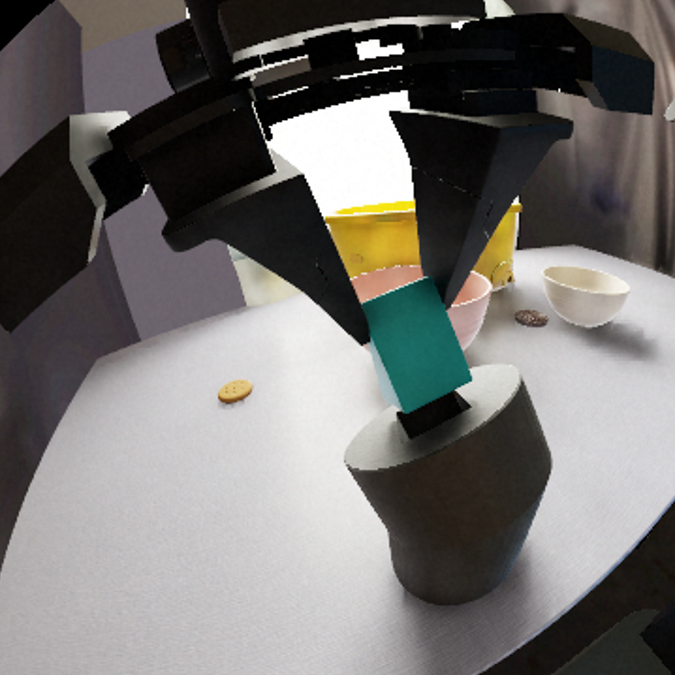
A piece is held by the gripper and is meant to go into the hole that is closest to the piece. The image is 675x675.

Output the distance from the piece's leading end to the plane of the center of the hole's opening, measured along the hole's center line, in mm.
8.4

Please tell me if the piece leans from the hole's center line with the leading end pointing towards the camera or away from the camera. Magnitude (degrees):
1° towards

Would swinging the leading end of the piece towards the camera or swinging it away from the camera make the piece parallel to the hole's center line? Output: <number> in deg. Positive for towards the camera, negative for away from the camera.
-1

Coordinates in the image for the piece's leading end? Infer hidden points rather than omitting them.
(423, 391)

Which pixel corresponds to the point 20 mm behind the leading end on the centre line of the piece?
(404, 346)

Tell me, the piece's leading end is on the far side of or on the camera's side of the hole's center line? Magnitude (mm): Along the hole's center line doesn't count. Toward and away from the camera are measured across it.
Hard to tell from this view: probably between 2.0 mm to the camera's side and 9.0 mm to the far side. A closer look or another angle would help.

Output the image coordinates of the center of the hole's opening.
(428, 410)

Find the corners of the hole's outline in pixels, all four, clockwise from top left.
(395, 412), (449, 384), (472, 407), (400, 444)

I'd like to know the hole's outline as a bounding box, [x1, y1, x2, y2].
[395, 384, 472, 444]

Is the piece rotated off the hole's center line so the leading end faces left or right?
left

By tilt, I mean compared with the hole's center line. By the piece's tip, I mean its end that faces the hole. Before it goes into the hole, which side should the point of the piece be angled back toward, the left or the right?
It should be angled back toward the right.

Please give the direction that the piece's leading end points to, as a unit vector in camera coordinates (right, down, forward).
[0.40, 0.90, 0.17]

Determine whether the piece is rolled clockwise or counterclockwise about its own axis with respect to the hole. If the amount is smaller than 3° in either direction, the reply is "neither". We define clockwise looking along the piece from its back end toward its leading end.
counterclockwise

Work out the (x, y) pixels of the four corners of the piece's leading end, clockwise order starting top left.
(383, 399), (436, 373), (474, 380), (405, 415)

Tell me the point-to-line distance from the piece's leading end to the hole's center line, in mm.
2.0
